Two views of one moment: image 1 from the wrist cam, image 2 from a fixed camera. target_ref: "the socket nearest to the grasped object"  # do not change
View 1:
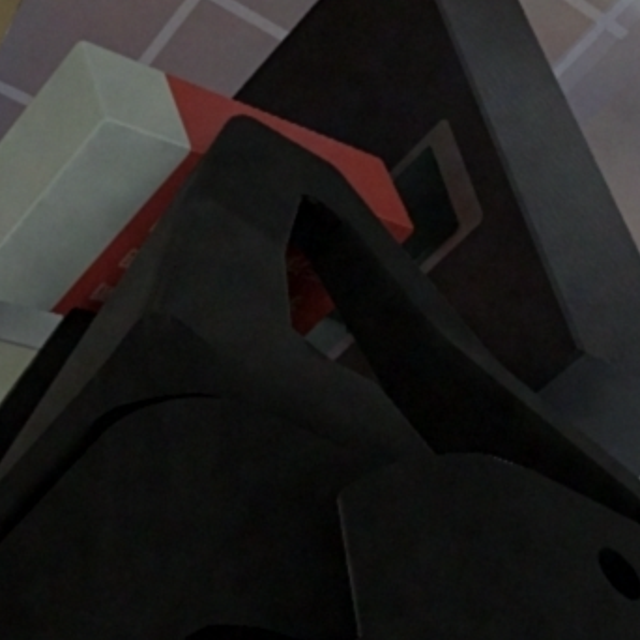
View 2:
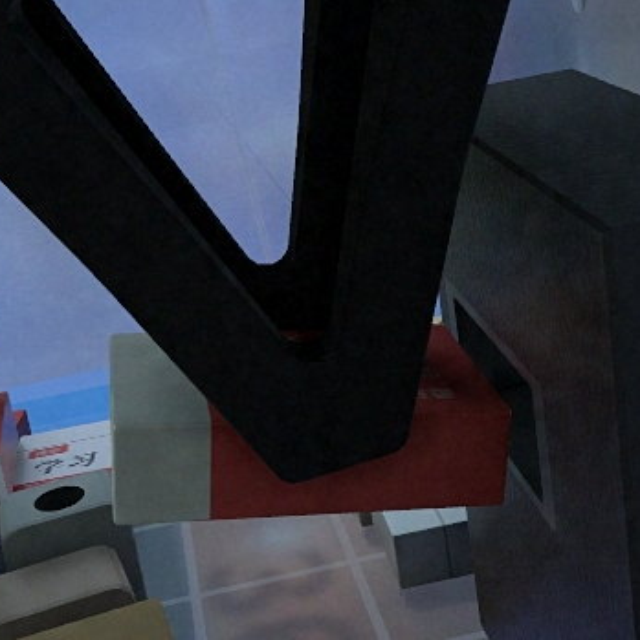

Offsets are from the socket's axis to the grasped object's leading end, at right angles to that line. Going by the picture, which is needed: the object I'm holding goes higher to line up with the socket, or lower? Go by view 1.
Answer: higher
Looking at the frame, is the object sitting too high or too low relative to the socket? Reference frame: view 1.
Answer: Too low
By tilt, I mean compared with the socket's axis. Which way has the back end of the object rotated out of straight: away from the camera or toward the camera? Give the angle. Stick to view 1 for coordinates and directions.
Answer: Toward the camera, 9°
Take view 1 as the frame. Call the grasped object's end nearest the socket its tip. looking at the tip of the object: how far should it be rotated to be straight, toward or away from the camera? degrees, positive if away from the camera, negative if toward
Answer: -9°
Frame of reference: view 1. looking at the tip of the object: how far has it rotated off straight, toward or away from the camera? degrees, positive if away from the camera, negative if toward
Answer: +9°
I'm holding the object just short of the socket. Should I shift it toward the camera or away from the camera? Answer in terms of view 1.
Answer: I should shift it toward the camera.
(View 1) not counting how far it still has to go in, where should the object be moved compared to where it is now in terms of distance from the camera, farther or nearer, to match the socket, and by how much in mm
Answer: nearer, 1.5 mm
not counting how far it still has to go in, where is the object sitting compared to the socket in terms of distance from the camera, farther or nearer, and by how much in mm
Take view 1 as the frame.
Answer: farther, 1.5 mm
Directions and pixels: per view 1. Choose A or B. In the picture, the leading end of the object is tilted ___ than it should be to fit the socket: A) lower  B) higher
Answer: B
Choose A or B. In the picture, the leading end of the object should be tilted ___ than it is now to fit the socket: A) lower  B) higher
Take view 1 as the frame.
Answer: A
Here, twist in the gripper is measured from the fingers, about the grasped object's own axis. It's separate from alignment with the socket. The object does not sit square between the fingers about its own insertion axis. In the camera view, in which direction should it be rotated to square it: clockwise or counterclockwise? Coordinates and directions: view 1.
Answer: Counterclockwise
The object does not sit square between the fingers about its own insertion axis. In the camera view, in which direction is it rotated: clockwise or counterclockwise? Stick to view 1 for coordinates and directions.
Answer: Clockwise
